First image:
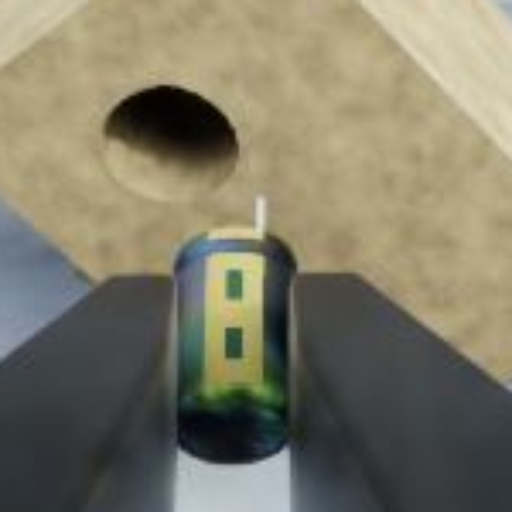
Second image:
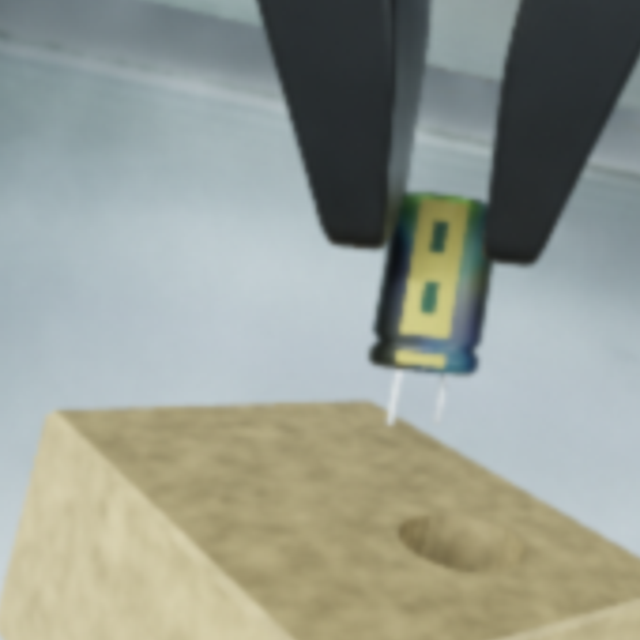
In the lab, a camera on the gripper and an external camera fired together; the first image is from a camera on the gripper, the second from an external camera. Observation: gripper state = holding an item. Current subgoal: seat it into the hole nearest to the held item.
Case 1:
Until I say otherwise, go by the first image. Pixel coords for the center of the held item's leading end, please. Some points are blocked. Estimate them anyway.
[236, 216]
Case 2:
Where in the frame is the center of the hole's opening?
[169, 145]
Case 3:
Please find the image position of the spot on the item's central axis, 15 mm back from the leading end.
[233, 399]
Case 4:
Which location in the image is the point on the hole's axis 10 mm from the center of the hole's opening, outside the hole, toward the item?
[149, 231]
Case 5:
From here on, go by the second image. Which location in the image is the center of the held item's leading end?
[413, 425]
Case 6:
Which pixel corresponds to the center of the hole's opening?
[463, 541]
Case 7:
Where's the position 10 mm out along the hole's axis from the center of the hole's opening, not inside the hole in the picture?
[493, 413]
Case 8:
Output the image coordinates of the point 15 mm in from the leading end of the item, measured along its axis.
[444, 231]
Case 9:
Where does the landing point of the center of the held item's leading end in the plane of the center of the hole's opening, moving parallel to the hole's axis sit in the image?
[389, 528]
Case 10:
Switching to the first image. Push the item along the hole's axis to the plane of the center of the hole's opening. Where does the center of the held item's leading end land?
[247, 148]
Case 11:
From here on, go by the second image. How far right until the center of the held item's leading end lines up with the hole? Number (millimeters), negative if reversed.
5.7
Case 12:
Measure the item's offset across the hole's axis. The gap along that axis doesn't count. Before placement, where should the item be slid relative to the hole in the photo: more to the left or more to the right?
It should be slid more to the right.
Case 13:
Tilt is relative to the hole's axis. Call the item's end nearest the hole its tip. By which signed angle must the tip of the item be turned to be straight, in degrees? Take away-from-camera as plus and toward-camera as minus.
+12°
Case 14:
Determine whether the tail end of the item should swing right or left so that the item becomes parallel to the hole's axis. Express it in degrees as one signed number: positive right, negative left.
5
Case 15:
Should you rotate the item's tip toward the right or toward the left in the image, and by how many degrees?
Toward the left, 5°
